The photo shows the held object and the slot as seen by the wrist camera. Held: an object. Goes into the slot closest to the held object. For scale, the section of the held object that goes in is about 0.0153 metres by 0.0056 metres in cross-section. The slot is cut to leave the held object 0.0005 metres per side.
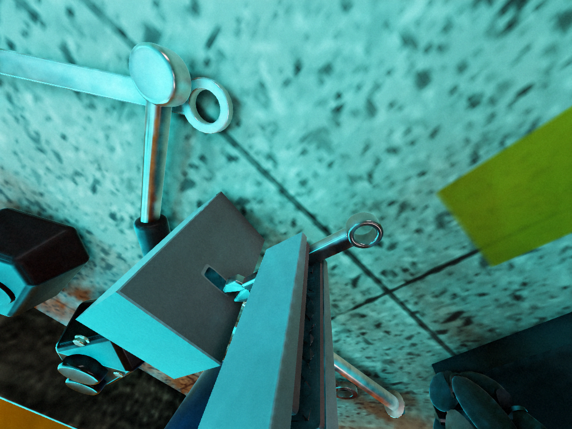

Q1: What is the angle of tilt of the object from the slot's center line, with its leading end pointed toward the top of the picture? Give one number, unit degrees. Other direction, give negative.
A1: 0
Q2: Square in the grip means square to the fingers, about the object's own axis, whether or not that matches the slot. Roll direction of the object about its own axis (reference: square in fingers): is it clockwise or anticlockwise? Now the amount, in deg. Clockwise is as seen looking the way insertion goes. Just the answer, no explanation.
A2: 1° clockwise
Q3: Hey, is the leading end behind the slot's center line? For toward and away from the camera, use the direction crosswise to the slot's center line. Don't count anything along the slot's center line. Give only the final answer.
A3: yes
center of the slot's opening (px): (217, 280)
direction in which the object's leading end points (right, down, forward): [-0.80, 0.47, 0.37]
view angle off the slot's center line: 44°
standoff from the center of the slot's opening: 0.1 cm
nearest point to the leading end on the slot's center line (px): (219, 279)
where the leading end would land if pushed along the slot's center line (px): (228, 293)
